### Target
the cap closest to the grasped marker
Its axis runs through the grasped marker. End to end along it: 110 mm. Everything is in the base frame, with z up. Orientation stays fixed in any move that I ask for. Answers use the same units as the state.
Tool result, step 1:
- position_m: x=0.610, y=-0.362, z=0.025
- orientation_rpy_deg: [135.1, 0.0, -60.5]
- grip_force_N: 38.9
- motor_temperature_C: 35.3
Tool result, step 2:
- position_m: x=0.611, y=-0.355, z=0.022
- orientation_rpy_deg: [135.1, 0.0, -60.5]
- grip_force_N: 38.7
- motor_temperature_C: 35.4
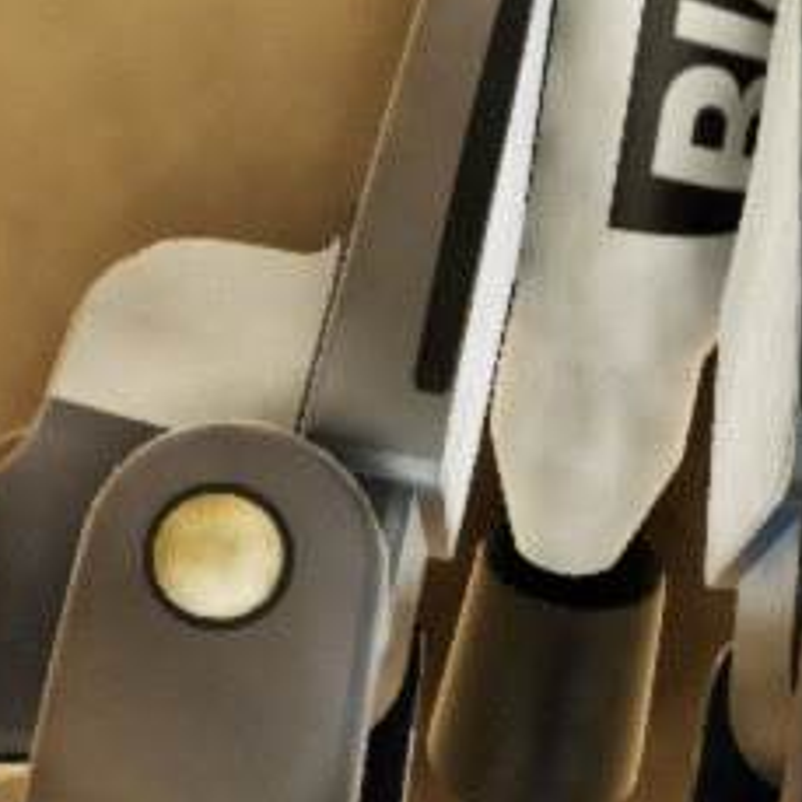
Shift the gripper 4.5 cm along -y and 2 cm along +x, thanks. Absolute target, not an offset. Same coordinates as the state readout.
x=0.631, y=-0.400, z=0.022
